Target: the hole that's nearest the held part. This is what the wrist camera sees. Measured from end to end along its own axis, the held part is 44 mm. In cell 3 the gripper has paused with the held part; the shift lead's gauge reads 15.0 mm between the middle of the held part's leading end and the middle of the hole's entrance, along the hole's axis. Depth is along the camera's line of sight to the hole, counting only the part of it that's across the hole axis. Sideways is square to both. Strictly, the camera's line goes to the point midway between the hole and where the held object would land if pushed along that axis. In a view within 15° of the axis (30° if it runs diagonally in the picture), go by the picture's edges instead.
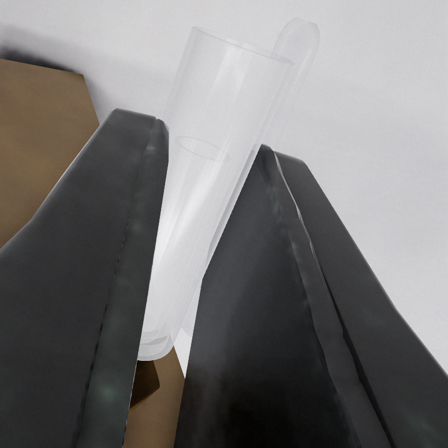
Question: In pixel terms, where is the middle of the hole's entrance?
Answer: (106, 375)
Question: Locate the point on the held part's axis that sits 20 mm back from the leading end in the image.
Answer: (193, 201)
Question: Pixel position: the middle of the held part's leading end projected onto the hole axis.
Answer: (152, 335)
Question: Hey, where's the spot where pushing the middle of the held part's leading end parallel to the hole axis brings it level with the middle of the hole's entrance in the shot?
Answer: (98, 368)
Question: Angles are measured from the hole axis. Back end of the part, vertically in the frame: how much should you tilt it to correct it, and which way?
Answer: 22°, down
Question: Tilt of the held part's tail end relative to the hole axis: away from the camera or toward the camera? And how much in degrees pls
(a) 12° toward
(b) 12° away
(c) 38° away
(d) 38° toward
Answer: b
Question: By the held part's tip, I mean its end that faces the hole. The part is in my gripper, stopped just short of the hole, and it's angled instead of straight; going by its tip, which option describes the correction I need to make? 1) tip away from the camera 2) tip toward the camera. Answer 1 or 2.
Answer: 1
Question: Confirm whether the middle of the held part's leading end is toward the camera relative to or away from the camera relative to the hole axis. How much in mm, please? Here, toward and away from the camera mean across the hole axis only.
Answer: 0.4 mm toward
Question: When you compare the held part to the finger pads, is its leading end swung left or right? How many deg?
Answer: 1° left
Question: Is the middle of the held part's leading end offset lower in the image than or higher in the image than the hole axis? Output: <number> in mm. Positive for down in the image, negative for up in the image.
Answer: -1.6
